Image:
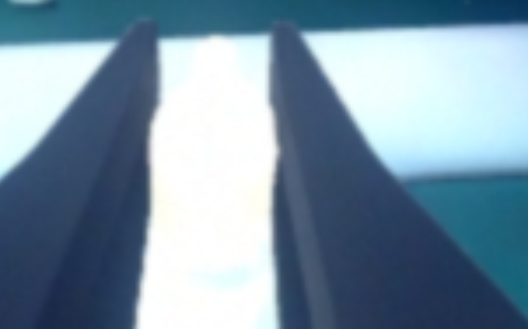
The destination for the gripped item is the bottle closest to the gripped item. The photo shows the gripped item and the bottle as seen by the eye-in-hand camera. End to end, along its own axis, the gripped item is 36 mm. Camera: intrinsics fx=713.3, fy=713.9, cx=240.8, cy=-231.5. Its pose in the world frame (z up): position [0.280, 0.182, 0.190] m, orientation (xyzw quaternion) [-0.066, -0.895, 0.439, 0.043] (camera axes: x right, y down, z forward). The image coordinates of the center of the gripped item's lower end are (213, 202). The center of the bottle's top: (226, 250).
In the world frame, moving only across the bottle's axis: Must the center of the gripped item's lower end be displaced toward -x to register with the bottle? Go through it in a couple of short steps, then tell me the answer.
Move to the right ≈ 2.0 mm, along [-0.99, 0.13, 0.00]
Move further from the camera ≈ -2.1 mm, along [-0.13, -0.99, 0.00]
x: 2.0 × -0.99 + -2.1 × -0.13 = -1.7 mm
=> Yes
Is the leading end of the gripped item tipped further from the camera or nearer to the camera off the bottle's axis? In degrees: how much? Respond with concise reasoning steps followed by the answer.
Leading end at (213, 202)
30 mm back along its center line: (208, 77)
If it were straight, that would be at (211, 91)
The difference has a component of 14.3 px further from the camera
At about 8.32 px/mm, that's 14.3 / 8.32 = 1.7 mm
Its top leans asin(1.7 / 30) = 3° that way, so its leading end points nearer to the camera
=> 3° nearer
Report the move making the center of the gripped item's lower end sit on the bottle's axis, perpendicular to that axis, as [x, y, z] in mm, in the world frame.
[-1.7, 2.3, 0.0]
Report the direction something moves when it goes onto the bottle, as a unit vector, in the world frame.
[0.00, 0.00, -1.00]
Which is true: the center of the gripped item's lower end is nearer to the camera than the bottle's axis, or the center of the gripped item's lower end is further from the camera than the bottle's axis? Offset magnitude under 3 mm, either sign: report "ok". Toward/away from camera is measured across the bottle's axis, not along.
ok
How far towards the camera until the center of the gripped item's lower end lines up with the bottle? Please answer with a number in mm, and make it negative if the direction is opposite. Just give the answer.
2.1
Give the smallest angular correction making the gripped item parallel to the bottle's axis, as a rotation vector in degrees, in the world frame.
[-3, 0, 0]
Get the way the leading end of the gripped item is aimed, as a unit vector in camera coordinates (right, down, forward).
[-0.01, 0.83, 0.57]
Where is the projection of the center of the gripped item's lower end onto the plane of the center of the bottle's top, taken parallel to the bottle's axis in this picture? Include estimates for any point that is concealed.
(213, 234)
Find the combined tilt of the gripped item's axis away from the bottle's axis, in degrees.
3
